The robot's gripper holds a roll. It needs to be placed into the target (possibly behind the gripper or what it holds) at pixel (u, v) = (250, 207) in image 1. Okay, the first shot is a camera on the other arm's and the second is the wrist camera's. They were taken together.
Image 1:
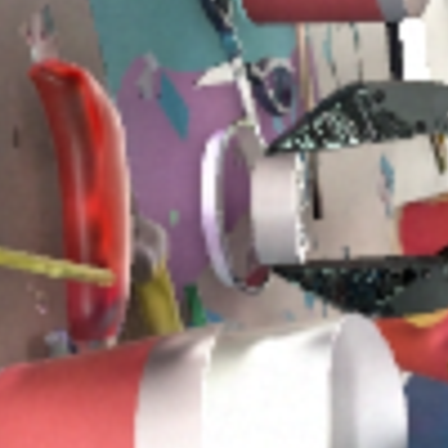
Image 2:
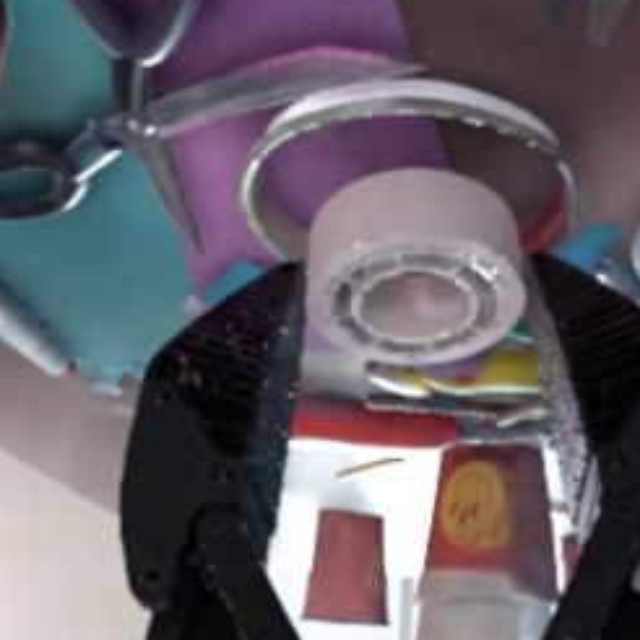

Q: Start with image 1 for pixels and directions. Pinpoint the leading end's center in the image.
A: [258, 210]

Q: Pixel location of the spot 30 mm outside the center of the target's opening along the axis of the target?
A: [309, 202]

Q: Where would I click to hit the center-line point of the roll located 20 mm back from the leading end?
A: [300, 208]

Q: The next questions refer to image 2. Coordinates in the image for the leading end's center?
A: [413, 242]

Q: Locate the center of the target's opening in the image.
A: [409, 215]

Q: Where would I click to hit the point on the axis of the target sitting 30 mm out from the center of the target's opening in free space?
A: [405, 323]

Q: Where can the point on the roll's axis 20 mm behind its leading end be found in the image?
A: [415, 305]

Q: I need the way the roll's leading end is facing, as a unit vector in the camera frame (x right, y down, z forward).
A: [-0.02, -0.78, 0.63]

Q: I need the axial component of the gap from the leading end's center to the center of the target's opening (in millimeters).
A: 6 mm

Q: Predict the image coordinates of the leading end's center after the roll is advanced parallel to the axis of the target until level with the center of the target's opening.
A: [414, 223]

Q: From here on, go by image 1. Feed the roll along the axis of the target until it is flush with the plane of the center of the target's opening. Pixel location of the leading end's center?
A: [247, 211]

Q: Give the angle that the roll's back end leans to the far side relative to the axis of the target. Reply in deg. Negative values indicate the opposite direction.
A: 11

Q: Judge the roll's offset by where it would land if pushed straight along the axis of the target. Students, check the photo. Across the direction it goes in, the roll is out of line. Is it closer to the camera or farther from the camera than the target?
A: Closer

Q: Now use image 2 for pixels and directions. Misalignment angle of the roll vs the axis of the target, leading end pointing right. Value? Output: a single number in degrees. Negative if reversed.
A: -3
